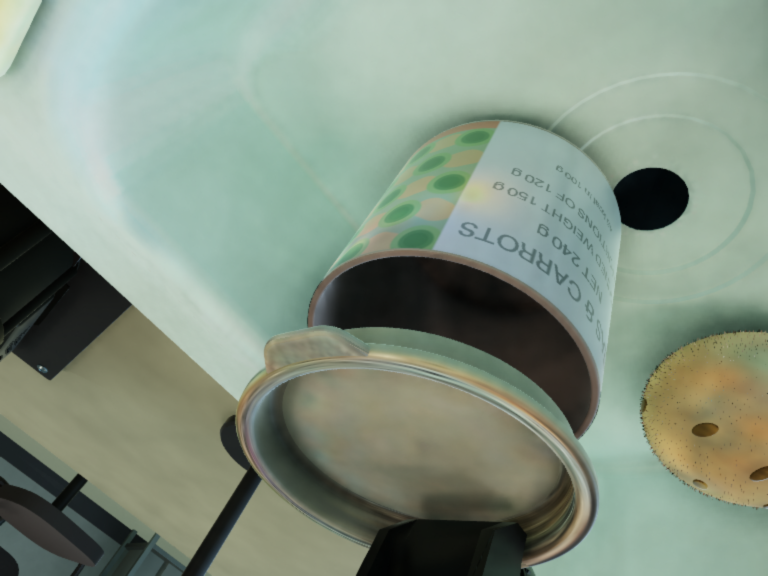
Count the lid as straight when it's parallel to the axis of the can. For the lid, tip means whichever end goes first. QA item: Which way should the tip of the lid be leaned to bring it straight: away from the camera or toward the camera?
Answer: The tip should be leaned 1.8° toward the camera.
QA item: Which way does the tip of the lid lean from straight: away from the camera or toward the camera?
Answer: The tip leans 1.8° away from the camera.
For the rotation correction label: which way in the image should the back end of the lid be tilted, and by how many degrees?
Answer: Left, 5.9°
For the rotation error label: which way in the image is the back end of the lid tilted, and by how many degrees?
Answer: Right, 5.9°
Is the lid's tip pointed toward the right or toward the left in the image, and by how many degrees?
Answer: Toward the left, 5.9°
